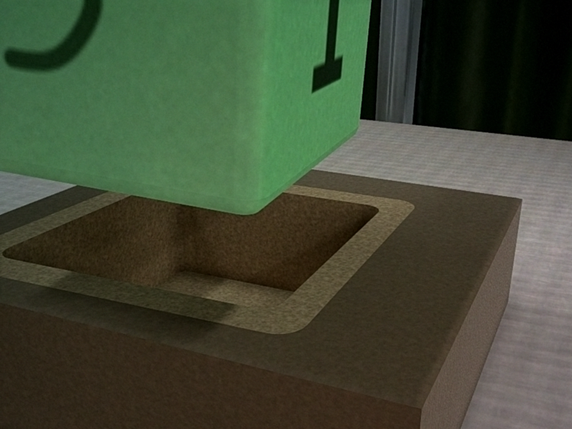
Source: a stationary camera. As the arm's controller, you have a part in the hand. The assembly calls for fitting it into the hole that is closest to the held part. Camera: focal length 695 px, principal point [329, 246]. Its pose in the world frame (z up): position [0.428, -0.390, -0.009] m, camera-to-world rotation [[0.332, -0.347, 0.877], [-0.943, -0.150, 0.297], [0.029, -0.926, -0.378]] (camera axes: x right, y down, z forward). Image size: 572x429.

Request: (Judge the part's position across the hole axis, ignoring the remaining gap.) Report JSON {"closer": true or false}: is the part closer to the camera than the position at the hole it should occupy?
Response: {"closer": true}
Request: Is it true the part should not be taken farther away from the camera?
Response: No
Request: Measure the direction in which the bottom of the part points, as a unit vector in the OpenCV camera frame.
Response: [-0.08, 0.91, 0.40]
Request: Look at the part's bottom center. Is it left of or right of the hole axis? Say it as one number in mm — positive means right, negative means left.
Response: -7.2
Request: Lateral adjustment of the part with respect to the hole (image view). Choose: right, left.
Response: Right
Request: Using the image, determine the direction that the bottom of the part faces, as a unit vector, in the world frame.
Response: [0.01, 0.06, -1.00]
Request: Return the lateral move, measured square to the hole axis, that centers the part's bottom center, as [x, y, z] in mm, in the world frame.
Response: [16.7, 1.4, 0.0]
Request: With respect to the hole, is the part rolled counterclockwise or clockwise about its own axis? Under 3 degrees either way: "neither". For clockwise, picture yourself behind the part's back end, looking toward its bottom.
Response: Counterclockwise
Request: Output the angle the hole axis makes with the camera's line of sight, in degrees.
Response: 69 degrees
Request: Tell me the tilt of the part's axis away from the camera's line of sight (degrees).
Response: 74 degrees
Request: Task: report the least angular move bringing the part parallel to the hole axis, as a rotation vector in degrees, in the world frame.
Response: [-3, 0, 0]
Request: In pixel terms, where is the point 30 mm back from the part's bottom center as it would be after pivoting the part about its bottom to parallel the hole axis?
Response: [170, 17]
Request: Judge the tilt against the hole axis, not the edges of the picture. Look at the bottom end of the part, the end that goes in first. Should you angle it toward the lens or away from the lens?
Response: toward
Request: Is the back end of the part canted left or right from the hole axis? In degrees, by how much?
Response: Right, 3 degrees
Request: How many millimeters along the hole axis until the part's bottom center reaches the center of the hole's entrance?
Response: 26.4 mm
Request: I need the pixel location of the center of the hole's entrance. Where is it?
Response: [209, 228]
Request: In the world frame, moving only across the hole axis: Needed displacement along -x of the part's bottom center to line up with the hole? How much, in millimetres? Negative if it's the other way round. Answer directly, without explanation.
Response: -16.7
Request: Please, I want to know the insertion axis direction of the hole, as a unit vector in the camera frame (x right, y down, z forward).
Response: [-0.03, 0.93, 0.38]
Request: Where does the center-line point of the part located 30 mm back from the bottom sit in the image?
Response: [176, 18]
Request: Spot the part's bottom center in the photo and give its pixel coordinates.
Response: [177, 148]
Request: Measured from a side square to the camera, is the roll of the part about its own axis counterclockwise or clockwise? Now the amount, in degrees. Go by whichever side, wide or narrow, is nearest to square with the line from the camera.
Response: Clockwise, 29 degrees
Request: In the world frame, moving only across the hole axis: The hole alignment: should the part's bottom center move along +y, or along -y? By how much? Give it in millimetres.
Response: +y, 1.4 mm
